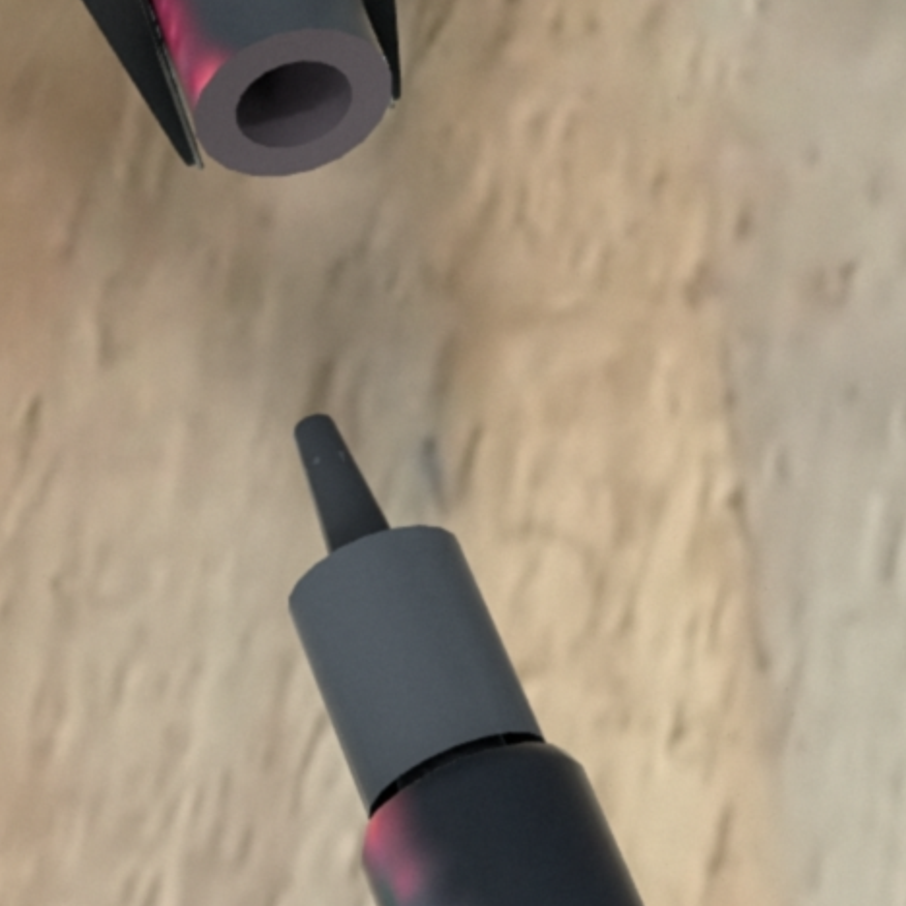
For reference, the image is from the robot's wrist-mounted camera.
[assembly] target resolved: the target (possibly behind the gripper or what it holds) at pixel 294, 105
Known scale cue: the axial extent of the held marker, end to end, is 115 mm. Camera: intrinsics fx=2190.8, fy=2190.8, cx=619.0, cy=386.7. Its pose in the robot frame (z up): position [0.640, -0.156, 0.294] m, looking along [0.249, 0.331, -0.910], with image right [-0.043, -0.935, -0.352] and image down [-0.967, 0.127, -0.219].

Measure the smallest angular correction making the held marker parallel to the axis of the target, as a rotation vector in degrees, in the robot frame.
[-2, 4, -1]

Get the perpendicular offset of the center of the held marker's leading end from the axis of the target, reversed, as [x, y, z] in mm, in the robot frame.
[1.3, -5.1, -4.7]

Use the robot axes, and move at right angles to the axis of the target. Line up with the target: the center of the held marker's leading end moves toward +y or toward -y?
-y

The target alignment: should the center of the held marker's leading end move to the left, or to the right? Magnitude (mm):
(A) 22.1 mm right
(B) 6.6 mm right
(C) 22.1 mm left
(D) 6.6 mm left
B

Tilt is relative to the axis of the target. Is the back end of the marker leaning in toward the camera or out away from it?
away

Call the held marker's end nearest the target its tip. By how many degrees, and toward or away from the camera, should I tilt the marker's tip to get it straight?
4.0 degrees, away from the camera.

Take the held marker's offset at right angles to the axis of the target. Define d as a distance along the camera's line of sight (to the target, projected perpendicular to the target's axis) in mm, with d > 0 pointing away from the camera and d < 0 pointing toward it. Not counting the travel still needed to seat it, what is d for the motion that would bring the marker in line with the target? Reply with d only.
2.6

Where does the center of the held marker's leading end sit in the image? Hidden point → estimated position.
(311, 423)

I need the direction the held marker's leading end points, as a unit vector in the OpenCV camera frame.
[-0.39, -0.79, 0.47]

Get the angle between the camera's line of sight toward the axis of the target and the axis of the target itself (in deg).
47.5°

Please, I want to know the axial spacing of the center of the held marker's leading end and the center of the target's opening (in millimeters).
29.7 mm

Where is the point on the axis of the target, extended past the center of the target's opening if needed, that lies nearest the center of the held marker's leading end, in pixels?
(411, 410)

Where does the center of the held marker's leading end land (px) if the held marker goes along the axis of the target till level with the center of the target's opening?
(201, 111)
